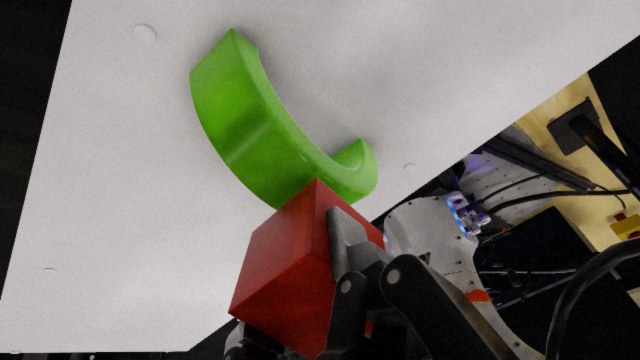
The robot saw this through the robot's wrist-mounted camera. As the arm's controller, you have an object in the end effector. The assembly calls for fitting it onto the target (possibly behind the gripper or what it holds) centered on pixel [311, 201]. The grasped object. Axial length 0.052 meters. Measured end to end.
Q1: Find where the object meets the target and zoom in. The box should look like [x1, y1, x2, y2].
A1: [200, 110, 450, 360]
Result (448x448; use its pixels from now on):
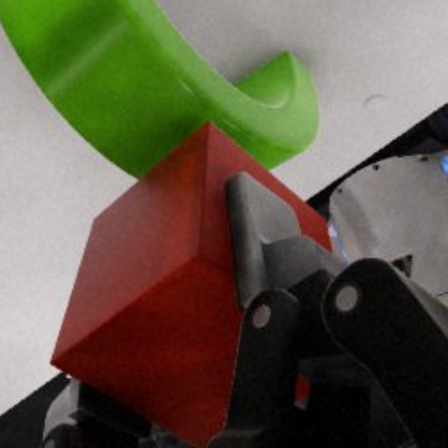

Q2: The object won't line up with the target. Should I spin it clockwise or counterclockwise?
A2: Spin it 4° clockwise.

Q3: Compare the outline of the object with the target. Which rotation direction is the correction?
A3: Clockwise

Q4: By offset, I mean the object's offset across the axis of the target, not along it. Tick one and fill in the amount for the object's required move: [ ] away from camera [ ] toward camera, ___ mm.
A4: Toward camera, 2 mm

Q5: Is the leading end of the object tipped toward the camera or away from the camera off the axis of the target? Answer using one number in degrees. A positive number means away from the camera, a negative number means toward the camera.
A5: 21

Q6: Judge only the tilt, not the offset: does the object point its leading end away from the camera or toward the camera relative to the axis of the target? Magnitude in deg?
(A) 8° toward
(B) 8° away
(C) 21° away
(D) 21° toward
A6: C

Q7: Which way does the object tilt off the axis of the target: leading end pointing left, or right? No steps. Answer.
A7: Right

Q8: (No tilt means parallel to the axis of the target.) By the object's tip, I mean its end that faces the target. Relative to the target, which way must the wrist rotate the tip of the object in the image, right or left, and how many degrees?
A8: Left, 8 degrees

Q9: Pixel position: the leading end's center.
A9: x=209, y=219

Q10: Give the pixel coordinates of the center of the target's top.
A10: x=199, y=163

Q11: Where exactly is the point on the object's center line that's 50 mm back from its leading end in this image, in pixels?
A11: x=204, y=362

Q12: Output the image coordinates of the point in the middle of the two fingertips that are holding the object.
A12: x=187, y=243

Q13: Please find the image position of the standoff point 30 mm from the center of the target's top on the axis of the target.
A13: x=214, y=247

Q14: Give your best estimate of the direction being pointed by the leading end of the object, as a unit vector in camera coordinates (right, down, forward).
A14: [0.02, -0.53, 0.85]

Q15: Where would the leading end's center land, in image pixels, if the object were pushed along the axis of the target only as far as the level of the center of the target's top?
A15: x=200, y=166
